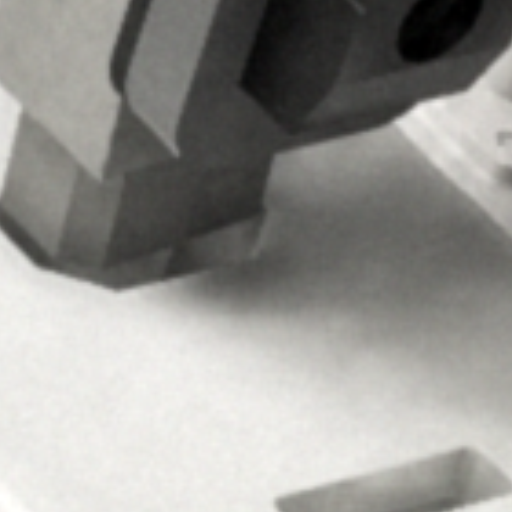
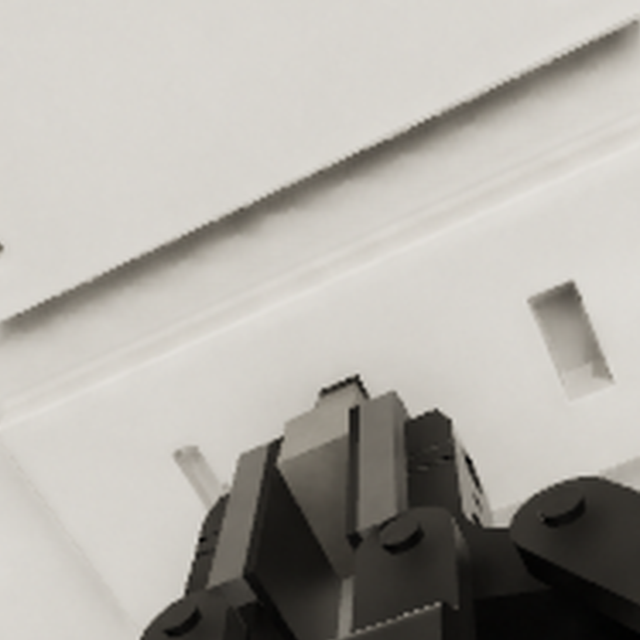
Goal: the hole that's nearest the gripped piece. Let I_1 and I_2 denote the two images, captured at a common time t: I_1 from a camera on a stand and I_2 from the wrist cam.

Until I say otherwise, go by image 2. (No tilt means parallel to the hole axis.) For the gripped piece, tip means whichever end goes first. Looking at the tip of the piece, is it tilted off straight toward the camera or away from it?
Away

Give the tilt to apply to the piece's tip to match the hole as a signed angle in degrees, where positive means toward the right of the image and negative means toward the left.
-3°
